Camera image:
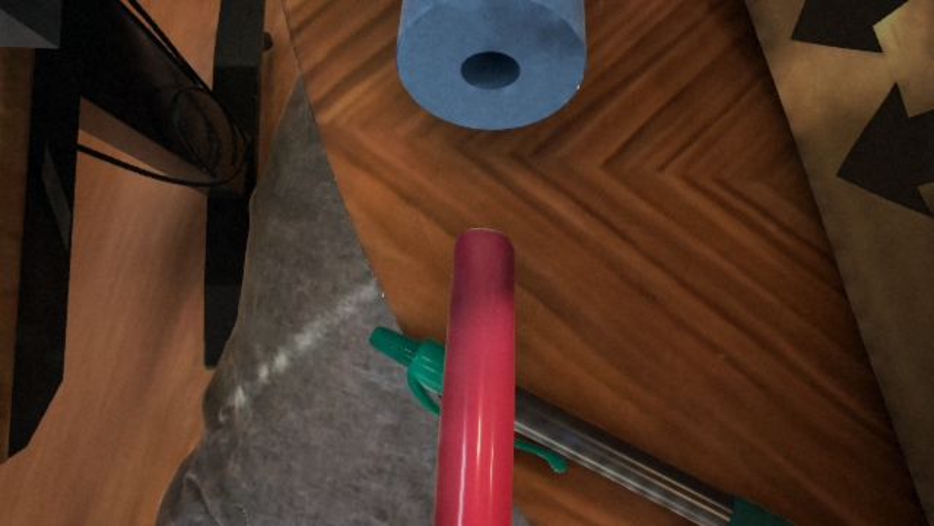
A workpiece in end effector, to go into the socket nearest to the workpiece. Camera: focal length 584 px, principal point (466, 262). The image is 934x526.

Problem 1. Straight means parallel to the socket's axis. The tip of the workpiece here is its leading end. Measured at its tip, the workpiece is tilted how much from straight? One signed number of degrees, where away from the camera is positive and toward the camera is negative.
-5°
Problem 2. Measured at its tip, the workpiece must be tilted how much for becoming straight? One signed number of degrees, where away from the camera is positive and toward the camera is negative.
+5°
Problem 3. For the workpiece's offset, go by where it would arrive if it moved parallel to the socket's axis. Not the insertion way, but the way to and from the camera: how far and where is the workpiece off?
2.3 mm too close to the camera
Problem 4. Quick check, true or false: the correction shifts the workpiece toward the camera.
False
